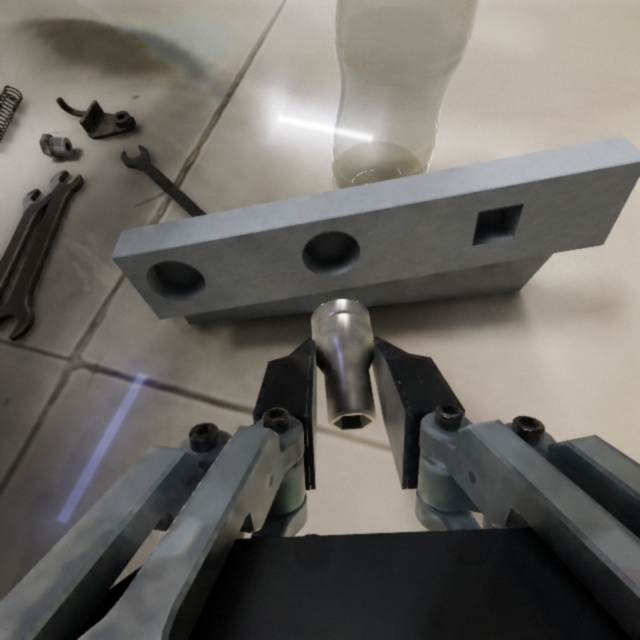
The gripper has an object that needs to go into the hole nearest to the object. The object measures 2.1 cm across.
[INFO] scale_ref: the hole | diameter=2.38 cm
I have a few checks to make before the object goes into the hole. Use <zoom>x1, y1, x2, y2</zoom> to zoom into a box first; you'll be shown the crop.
<zoom>210, 180, 510, 480</zoom>
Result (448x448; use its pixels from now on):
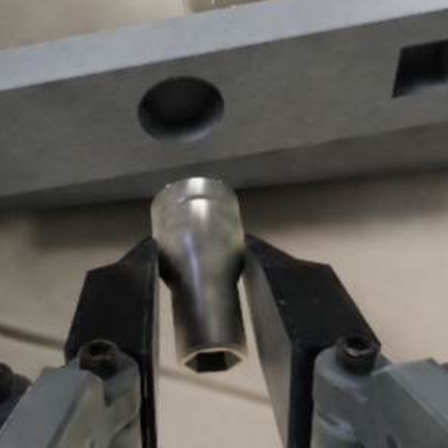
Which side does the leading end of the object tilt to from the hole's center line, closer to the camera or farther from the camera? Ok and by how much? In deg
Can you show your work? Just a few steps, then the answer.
If it were straight, the object would be seen about 50° from end-on
It's seen about 52° from end-on
Its back end leans 52 - 50 = 2° farther from the camera, so its leading end points closer to the camera
So: Closer, 2 degrees
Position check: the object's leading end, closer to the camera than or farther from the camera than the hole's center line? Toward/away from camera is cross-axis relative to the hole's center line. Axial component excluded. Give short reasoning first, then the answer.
Leading end at [193, 200], hole at [181, 111]
Gap along the axis ≈ 29.1 mm
Pushed straight in, it lands at [182, 121]
Its miss has a component of 9.5 px farther from the camera
Scale that way ≈ 2.73 px/mm
Offset = 9.5 / 2.73 = 3.5 mm
So: Farther
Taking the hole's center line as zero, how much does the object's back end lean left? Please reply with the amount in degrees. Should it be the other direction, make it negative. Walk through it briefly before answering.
Leading end at [193, 200]
30 mm back along its center line: [206, 308]
If it were straight, that would be at [208, 306]
The difference has a component of 2.2 px left
At about 4.67 px/mm, that's 2.2 / 4.67 = 0.5 mm
Its back end leans asin(0.5 / 30) = 1° that way, so its leading end points right
So: 1
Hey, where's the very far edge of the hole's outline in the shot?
[185, 143]
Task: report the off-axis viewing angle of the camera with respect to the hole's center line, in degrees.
41 degrees
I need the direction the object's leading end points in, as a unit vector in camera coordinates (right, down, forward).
[-0.06, -0.79, 0.61]
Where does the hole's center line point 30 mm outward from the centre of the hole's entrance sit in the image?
[192, 193]
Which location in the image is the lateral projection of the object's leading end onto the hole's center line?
[192, 191]
